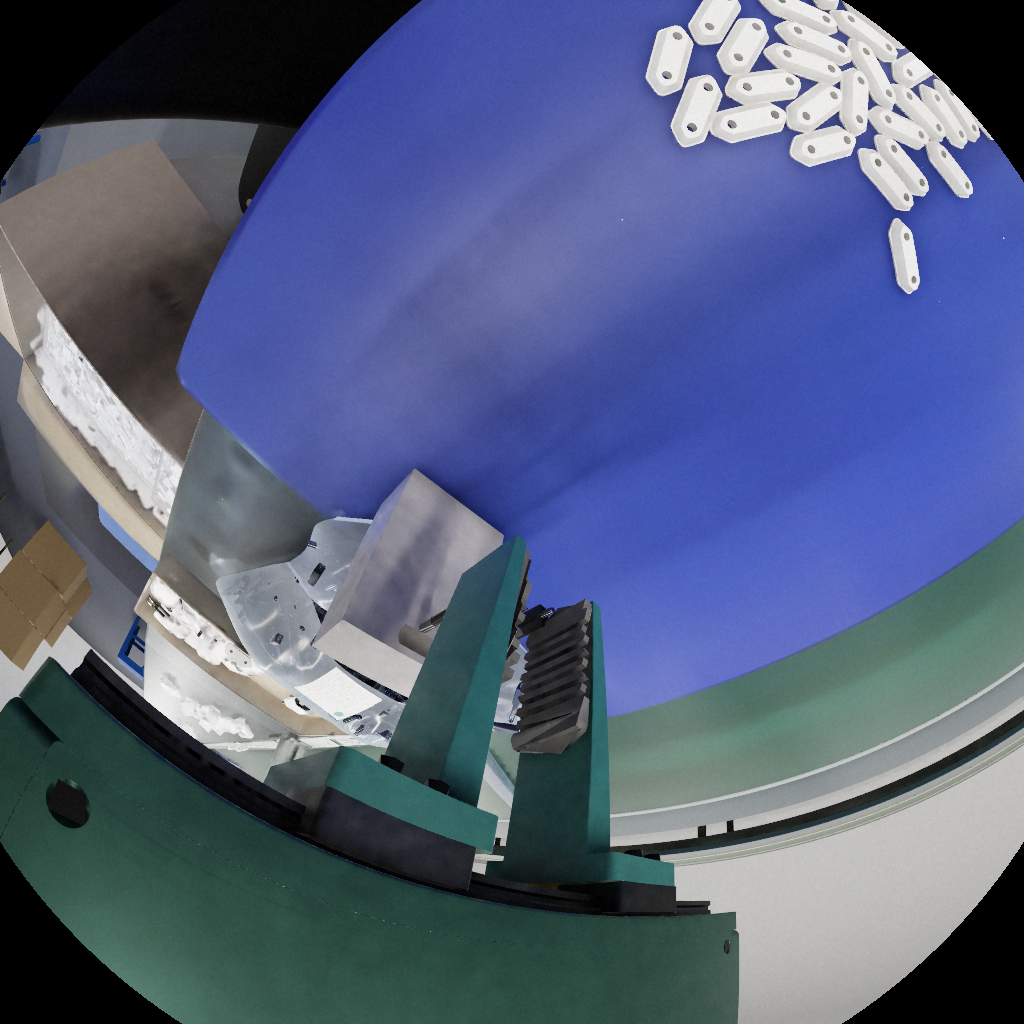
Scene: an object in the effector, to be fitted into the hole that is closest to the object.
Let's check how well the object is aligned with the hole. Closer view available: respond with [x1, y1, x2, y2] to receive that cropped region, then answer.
[390, 560, 590, 760]
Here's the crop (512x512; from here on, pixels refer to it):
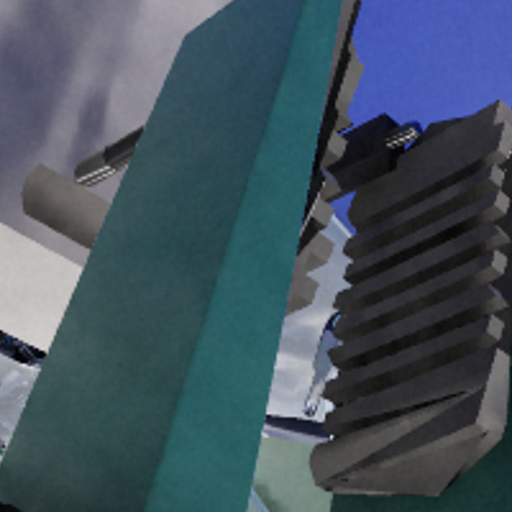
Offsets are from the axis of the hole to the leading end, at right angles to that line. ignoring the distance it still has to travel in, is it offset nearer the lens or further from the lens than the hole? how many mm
further from the lens, 3.9 mm
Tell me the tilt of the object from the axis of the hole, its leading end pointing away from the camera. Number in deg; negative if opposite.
-1
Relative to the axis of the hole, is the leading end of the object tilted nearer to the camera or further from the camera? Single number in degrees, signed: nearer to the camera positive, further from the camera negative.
1
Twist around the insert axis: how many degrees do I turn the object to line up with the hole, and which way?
6°, counterclockwise
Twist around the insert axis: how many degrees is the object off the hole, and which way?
6°, clockwise
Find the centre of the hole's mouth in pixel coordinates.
(101, 227)
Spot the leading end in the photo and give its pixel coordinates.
(130, 212)
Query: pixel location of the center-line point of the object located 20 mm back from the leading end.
(213, 168)
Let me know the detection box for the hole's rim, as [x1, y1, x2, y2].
[21, 165, 177, 284]
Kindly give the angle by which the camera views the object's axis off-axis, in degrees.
40
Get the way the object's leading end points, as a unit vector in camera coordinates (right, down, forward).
[-0.68, 0.51, 0.53]
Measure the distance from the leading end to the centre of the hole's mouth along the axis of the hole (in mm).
2.8
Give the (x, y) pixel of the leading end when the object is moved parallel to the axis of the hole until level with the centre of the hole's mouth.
(119, 217)
